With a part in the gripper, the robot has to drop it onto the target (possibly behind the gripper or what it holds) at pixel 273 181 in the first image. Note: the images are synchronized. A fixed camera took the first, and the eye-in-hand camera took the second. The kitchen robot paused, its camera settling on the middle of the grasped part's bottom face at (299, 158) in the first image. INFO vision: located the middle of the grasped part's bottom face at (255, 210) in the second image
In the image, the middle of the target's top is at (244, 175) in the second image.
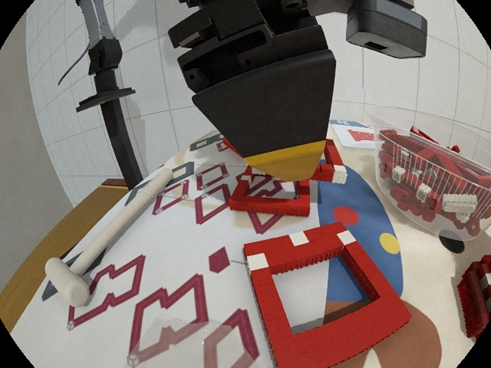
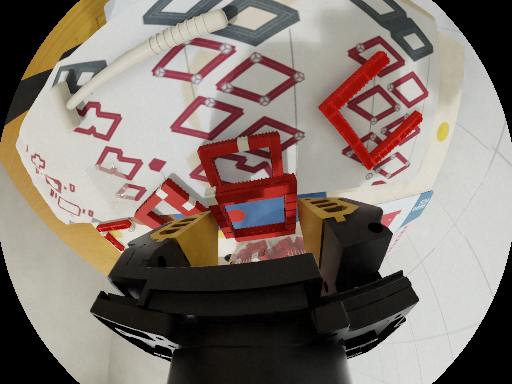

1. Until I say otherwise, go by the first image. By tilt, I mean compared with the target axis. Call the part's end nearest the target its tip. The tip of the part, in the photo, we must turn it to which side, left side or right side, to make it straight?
right
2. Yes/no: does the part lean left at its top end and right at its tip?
no
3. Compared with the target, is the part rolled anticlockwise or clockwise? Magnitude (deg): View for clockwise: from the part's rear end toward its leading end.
clockwise, 1°
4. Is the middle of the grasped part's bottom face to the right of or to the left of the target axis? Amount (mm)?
right, 18.5 mm
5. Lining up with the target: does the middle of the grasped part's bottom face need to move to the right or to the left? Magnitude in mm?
left, 18.5 mm
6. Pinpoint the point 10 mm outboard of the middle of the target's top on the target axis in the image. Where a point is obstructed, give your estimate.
(273, 169)
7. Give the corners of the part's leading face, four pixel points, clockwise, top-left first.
(265, 141), (334, 148), (345, 184), (249, 173)
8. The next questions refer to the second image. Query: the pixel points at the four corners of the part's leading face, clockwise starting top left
(203, 186), (295, 172), (294, 227), (228, 235)
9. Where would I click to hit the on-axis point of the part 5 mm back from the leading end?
(256, 215)
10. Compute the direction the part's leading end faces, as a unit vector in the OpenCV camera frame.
[-0.05, -0.71, 0.71]
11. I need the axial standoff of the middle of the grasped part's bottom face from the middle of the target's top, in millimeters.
18.1 mm
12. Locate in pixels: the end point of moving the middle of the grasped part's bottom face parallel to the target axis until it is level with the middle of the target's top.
(254, 193)
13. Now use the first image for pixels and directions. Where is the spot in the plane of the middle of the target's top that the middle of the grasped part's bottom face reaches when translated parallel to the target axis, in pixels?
(298, 180)
